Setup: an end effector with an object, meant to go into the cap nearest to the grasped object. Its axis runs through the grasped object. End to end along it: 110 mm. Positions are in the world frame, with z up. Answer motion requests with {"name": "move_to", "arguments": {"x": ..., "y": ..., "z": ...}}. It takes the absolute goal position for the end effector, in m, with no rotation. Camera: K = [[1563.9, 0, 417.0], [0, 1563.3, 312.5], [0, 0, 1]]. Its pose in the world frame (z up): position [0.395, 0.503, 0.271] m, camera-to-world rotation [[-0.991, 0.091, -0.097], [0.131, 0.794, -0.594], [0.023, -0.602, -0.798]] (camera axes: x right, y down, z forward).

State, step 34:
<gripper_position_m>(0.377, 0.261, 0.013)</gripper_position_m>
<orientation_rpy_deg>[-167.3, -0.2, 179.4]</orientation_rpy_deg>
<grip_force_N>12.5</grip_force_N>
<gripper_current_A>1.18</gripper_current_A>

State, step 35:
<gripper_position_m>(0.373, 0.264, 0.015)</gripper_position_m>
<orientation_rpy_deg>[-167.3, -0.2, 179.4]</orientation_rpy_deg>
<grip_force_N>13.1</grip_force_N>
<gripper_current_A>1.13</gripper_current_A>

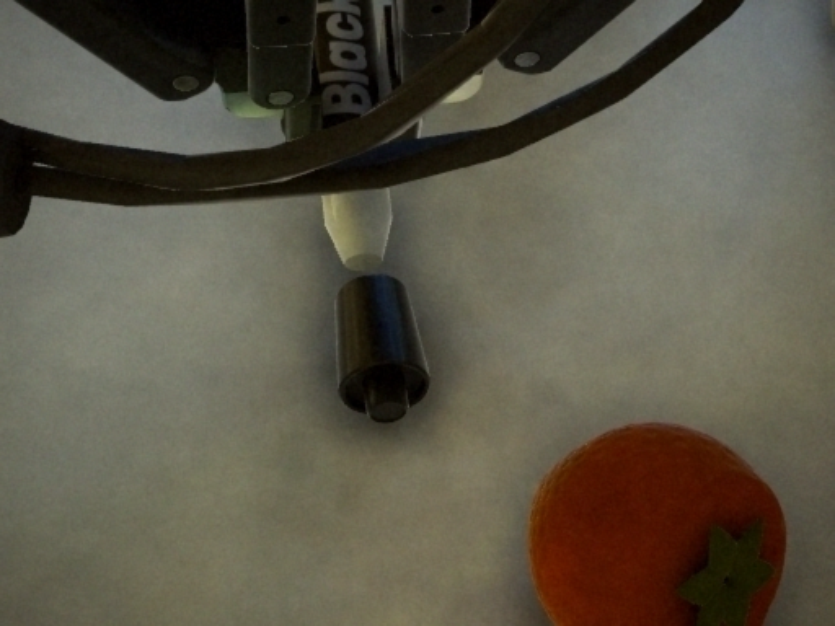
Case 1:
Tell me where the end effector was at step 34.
(0.377, 0.261, 0.013)
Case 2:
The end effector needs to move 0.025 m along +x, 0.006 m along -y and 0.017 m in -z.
{"name": "move_to", "arguments": {"x": 0.398, "y": 0.258, "z": -0.002}}
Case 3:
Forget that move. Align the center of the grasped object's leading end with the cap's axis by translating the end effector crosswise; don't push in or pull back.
{"name": "move_to", "arguments": {"x": 0.372, "y": 0.264, "z": 0.011}}
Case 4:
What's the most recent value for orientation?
[-167.3, -0.2, 179.4]
